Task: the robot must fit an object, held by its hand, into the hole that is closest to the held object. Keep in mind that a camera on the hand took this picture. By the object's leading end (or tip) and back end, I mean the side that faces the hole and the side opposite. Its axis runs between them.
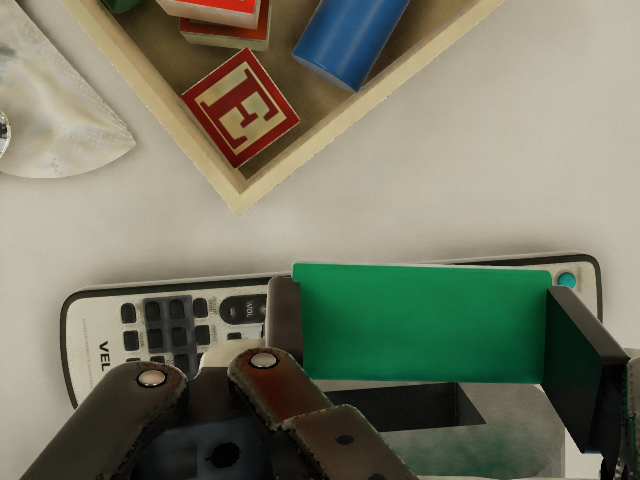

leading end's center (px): (410, 373)
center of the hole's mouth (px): (352, 410)
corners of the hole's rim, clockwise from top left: (234, 398), (456, 381), (487, 424), (227, 444)
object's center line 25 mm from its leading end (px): (413, 272)
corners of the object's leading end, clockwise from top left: (288, 362), (514, 366), (549, 386), (289, 381)
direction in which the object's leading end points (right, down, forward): [-0.03, 1.00, 0.00]
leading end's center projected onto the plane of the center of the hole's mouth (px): (412, 424)
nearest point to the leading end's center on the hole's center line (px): (349, 362)
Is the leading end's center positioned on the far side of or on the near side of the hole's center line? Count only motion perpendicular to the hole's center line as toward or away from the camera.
near side
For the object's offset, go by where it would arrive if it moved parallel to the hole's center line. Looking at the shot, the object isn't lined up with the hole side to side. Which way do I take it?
Left
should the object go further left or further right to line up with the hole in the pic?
further left
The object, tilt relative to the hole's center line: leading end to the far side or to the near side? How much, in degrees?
near side, 9°
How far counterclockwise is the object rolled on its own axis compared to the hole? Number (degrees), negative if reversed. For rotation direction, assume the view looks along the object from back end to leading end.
0
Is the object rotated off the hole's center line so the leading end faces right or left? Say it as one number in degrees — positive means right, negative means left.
-4
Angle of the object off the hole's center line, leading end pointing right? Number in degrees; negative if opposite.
-4
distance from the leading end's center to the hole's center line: 18.4 mm
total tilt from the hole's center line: 10°
